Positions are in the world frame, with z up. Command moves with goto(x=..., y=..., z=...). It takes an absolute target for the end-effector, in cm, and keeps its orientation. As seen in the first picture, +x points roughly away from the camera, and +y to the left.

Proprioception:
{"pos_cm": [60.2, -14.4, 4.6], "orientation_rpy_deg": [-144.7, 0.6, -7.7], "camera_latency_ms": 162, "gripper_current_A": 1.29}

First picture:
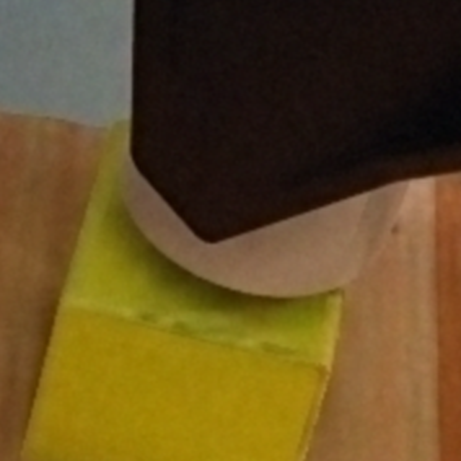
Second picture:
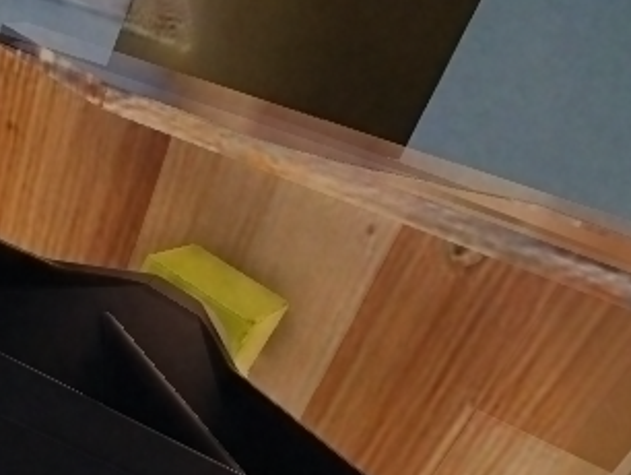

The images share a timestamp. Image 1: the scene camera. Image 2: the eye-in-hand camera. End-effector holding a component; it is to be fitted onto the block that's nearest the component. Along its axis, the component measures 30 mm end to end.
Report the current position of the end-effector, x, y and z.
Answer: [60.2, -14.4, 4.6]

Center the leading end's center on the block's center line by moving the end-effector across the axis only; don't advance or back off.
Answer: goto(x=60.1, y=-14.2, z=4.6)
